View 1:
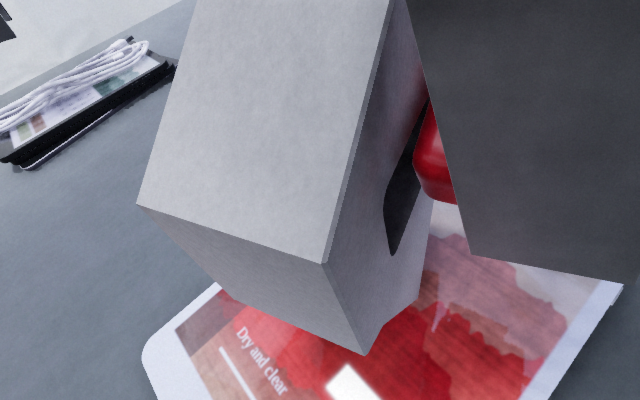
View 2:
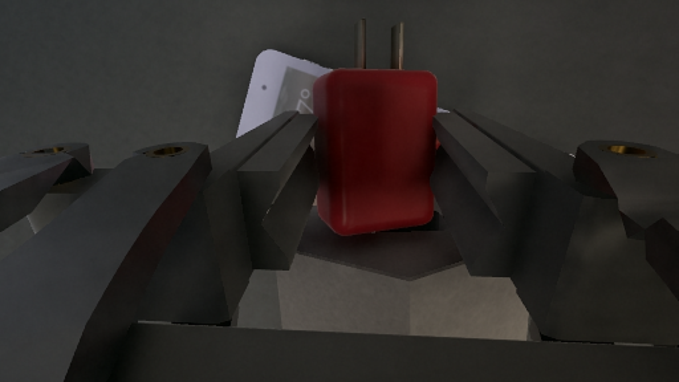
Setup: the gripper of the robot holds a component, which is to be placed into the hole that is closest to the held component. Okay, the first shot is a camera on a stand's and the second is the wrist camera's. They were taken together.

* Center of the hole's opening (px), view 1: (411, 176)
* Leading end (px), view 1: (433, 116)
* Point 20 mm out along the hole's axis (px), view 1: (497, 190)
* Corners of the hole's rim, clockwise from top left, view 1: (431, 87), (431, 161), (391, 264), (380, 200)
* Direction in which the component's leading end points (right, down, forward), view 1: [-0.86, -0.22, 0.46]
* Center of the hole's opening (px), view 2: (392, 220)
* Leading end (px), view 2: (373, 223)
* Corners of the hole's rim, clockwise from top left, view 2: (344, 212), (436, 209), (453, 230), (340, 233)
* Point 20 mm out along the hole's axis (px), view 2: (391, 168)
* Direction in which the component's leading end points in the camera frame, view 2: [0.03, 0.98, 0.22]
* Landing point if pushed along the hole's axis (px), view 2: (374, 232)
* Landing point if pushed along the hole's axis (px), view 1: (418, 115)
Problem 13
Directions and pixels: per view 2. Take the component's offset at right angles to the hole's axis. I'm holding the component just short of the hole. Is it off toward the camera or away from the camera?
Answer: It's off toward the camera.
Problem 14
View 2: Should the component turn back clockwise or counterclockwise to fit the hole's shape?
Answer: clockwise
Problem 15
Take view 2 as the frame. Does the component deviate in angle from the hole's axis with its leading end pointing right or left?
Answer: Left
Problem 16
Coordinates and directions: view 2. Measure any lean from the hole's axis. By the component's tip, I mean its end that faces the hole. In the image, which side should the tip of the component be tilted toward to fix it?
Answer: Right
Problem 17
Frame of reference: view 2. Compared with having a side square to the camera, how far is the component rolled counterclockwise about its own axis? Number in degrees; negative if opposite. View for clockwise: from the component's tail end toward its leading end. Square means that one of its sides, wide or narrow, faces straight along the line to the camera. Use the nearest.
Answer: 24
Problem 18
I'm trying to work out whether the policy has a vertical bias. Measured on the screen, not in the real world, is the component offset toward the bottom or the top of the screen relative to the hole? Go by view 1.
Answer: Top
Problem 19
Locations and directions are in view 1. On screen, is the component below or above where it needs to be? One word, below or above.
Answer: above
